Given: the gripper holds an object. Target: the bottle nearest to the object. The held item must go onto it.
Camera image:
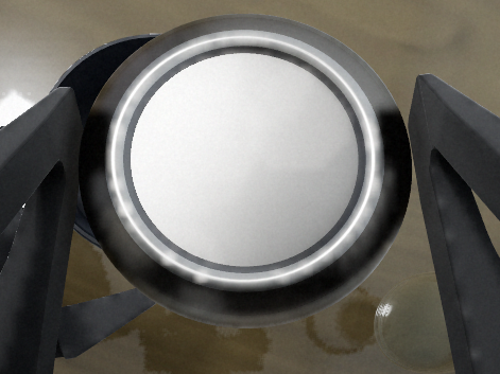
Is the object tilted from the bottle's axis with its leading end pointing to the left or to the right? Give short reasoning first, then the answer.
Leading end at [245, 168]
10 mm back along its center line: [244, 158]
If it were straight, that would be at [249, 156]
The difference has a component of 5.1 px to the left
At about 5.57 px/mm, that's 5.1 / 5.57 = 0.9 mm
Its rear end leans asin(0.9 / 10) = 5° that way, so its leading end points to the right
=> right
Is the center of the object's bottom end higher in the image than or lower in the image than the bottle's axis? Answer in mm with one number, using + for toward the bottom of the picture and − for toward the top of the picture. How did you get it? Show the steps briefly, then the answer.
Leading end at [245, 168], bottle at [156, 141]
Gap along the axis ≈ 24.8 mm
Pushed straight on, it lands at [236, 191]
Its miss has a component of 44.9 px toward the bottom of the picture
Scale that way ≈ 3.99 px/mm
Offset = 44.9 / 3.99 = 11.3 mm
=> 11.3
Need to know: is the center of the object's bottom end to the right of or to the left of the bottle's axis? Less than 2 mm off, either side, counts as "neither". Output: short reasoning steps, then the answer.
Leading end at [245, 168], bottle at [156, 141]
Gap along the axis ≈ 24.8 mm
Pushed straight on, it lands at [236, 191]
Its miss has a component of 83.2 px to the right
Scale that way ≈ 4.28 px/mm
Offset = 83.2 / 4.28 = 19.4 mm
=> right
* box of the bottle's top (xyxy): [36, 33, 279, 261]
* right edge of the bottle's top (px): [281, 147]
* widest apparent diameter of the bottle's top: 245 px
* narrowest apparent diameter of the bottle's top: 227 px
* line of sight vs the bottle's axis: 16°
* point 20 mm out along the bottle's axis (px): [150, 116]
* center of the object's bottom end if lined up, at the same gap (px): [149, 109]
